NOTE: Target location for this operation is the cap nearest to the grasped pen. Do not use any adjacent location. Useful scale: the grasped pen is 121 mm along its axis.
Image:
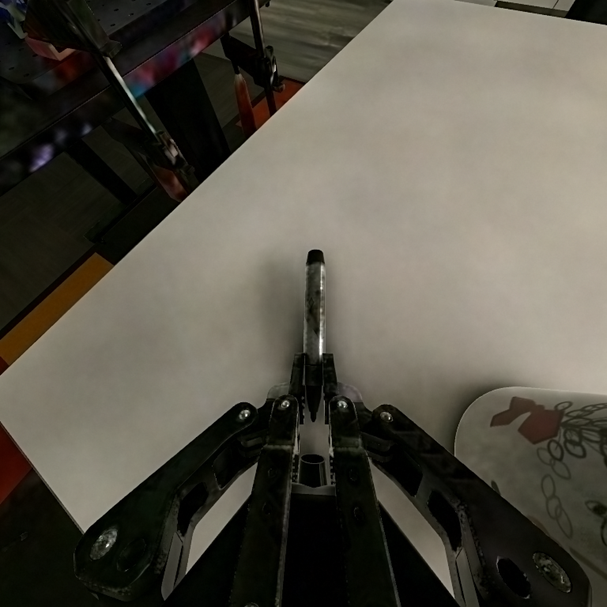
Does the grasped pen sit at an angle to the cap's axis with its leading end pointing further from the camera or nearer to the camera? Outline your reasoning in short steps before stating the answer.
If it were straight, the grasped pen would be seen about 79° from end-on
It's seen about 72° from end-on
Its rear end leans 79 - 72 = 7° nearer to the camera, so its leading end points further from the camera
Answer: further

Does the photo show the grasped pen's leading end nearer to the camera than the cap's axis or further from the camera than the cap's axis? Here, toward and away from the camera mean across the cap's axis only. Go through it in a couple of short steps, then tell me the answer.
Leading end at (313, 422), cap at (312, 458)
Gap along the axis ≈ 18.2 mm
Pushed straight in, it lands at (312, 455)
Its miss has a component of 2.8 px further from the camera
Scale that way ≈ 0.62 px/mm
Offset = 2.8 / 0.62 = 4.5 mm
Answer: further

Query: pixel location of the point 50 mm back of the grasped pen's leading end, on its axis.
(314, 344)

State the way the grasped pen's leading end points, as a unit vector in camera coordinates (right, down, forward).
[-0.03, 0.98, -0.22]

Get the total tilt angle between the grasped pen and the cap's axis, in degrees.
8°
